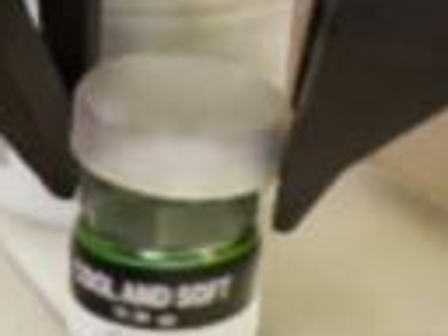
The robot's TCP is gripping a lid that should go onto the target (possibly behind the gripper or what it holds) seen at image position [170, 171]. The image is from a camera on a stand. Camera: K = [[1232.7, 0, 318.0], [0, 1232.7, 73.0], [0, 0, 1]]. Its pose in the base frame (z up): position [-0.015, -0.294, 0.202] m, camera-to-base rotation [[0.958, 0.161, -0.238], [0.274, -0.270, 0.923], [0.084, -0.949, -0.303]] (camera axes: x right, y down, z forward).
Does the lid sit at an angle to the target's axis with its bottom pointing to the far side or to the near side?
far side
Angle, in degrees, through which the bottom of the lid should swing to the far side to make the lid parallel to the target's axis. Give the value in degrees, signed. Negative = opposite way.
-4.6
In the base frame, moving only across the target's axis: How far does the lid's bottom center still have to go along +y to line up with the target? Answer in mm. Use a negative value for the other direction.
0.7
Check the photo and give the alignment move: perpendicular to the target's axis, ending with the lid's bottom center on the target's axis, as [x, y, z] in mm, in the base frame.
[-1.7, 0.7, 0.0]
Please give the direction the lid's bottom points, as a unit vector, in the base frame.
[-0.08, 0.06, -1.00]
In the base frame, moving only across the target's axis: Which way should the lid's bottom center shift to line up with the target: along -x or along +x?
-x
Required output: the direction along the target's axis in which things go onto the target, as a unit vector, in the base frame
[0.00, 0.00, -1.00]
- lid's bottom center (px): [180, 149]
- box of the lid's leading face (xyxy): [70, 103, 287, 202]
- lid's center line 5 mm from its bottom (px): [183, 119]
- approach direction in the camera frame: [-0.08, 0.95, 0.30]
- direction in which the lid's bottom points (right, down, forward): [-0.14, 0.92, 0.37]
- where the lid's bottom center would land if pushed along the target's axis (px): [178, 175]
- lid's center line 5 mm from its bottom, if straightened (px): [181, 117]
